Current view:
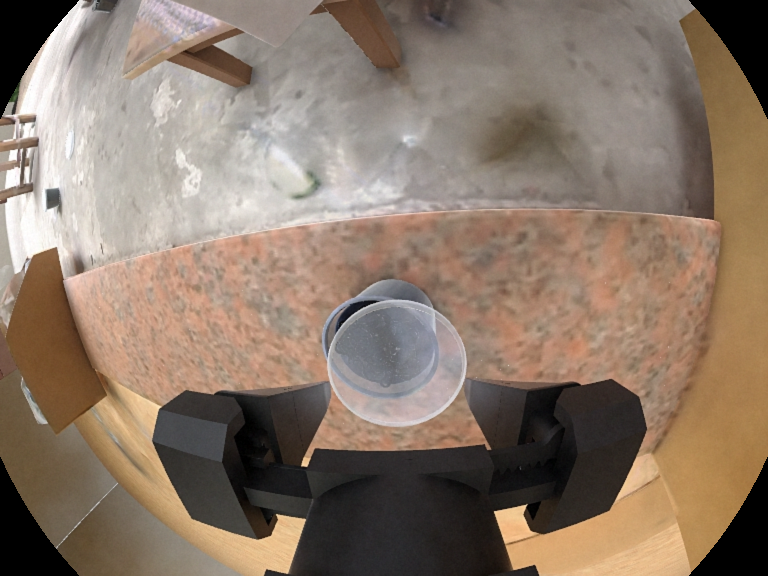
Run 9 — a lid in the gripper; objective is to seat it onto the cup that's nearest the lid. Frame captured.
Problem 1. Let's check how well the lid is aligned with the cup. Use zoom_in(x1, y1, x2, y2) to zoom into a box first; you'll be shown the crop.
zoom_in(250, 190, 570, 510)
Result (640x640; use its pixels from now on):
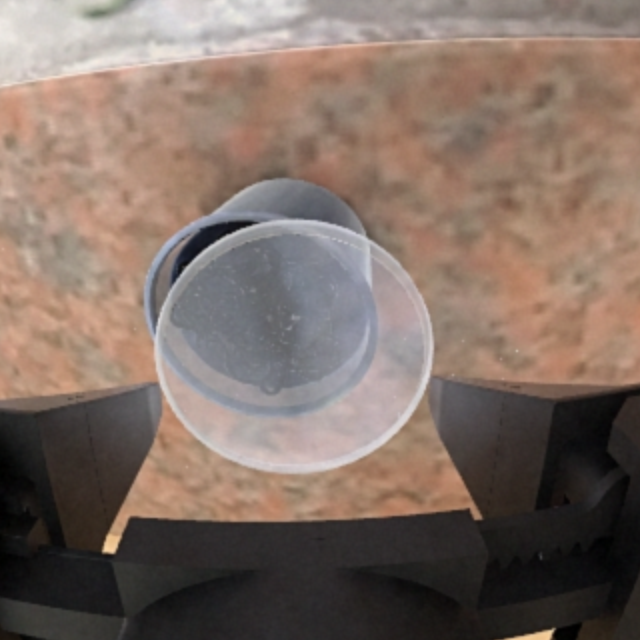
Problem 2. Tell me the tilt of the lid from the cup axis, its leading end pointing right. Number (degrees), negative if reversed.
-7
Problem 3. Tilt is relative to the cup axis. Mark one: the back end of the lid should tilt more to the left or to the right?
left
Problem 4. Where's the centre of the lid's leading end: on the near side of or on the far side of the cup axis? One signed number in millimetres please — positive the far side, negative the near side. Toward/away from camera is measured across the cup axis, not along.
-5.6
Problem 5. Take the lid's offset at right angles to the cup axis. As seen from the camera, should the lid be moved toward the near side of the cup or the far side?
far
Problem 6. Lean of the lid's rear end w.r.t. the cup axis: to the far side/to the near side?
Near side
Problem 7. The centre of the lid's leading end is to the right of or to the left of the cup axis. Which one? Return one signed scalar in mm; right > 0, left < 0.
14.2
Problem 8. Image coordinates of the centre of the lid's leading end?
(294, 353)
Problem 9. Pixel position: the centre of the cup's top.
(255, 327)
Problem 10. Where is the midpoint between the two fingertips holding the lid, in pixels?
(297, 393)
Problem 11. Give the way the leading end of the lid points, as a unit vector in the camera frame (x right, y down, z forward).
[0.04, -0.16, 0.99]
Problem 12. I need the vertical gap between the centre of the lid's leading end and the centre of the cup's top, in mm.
12.9 mm
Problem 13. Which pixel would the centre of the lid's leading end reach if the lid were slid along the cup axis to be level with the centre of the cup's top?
(301, 331)
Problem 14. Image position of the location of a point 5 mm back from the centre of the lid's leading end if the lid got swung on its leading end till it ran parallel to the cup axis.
(290, 363)
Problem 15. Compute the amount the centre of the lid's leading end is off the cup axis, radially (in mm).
15.3 mm
